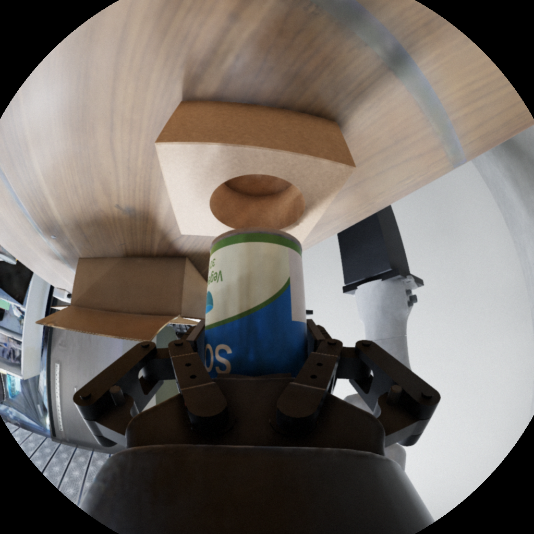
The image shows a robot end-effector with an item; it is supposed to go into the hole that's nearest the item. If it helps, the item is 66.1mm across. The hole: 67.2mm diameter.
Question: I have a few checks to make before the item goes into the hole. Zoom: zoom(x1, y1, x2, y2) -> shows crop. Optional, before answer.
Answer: zoom(140, 170, 420, 450)
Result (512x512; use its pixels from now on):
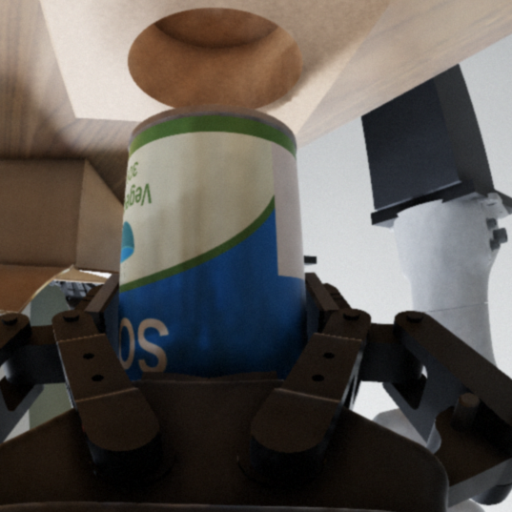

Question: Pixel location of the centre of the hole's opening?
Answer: [214, 70]

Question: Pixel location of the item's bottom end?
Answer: [212, 149]

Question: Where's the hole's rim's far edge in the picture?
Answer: [213, 114]

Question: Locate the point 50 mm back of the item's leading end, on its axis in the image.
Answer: [212, 276]

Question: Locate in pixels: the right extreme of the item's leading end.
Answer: [294, 150]

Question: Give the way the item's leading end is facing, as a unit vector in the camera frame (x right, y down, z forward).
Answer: [-0.01, -0.93, 0.37]

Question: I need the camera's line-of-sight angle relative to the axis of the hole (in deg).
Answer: 53.1 deg

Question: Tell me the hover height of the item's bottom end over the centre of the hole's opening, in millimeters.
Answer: 25 mm

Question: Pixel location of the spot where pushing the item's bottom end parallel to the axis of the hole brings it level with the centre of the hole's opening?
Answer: [213, 95]

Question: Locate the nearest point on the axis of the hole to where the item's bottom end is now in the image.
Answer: [213, 127]

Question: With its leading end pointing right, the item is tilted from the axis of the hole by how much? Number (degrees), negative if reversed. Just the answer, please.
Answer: -0.6

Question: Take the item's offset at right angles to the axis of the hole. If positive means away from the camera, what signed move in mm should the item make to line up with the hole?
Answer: -18 mm

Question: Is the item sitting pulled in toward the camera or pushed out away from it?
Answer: Pushed out away from the camera, 18 mm.

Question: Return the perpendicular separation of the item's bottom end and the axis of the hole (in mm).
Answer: 18 mm
